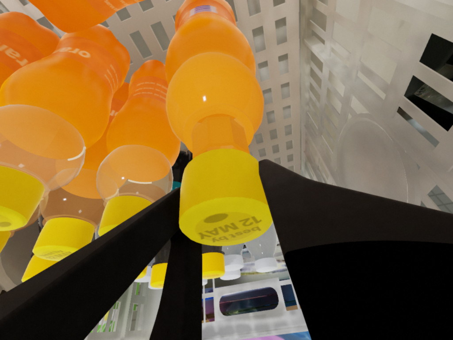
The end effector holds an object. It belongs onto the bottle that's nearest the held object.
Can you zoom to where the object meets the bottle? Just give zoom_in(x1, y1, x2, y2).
zoom_in(150, 110, 290, 250)
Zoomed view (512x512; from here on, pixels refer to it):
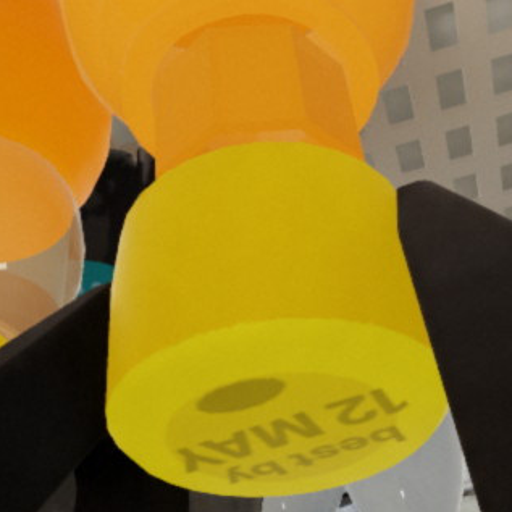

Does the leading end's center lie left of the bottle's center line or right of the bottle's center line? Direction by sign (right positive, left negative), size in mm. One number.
-0.1

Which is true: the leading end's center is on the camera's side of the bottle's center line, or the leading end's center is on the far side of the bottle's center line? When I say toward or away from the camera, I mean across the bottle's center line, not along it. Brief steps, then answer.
Leading end at (266, 249), bottle at (261, 195)
Gap along the axis ≈ 9.1 mm
Pushed straight on, it lands at (258, 179)
Its miss has a component of 16.3 px towards the camera
Scale that way ≈ 6.3 px/mm
Offset = 16.3 / 6.3 = 2.6 mm
=> Camera's side

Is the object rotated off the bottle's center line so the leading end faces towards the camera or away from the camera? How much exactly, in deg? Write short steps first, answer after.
If it were straight, the object would be seen about 53° from end-on
It's seen about 50° from end-on
Its rear end leans 53 - 50 = 3° towards the camera, so its leading end points away from the camera
=> 3 degrees away

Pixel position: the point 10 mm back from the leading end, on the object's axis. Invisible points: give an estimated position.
(274, 337)

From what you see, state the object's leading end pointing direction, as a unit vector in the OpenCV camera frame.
[-0.08, -0.73, 0.67]
